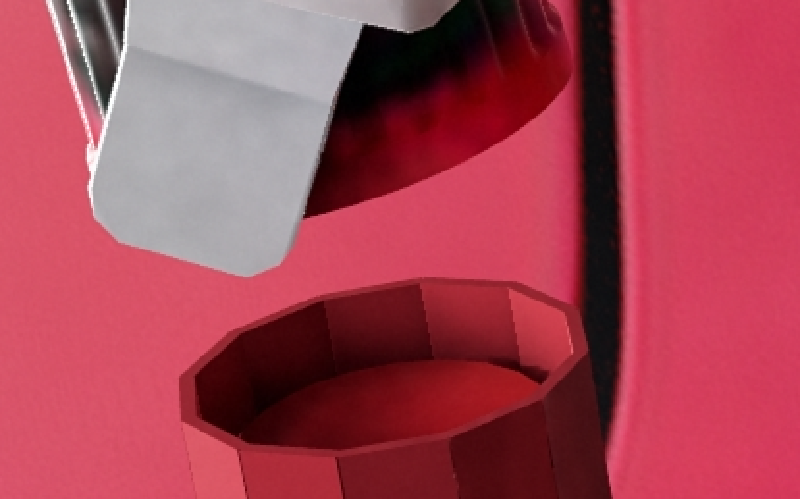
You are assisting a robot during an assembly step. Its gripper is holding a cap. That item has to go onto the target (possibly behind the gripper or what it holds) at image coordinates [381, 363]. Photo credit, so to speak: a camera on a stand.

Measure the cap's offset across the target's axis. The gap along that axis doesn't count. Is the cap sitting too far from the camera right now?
Yes
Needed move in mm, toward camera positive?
1.6 mm
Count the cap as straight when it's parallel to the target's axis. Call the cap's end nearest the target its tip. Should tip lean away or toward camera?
away
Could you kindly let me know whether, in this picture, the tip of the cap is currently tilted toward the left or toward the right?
The tip is tilted toward the right.
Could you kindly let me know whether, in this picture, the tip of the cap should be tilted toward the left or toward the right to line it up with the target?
The tip should be tilted toward the left.
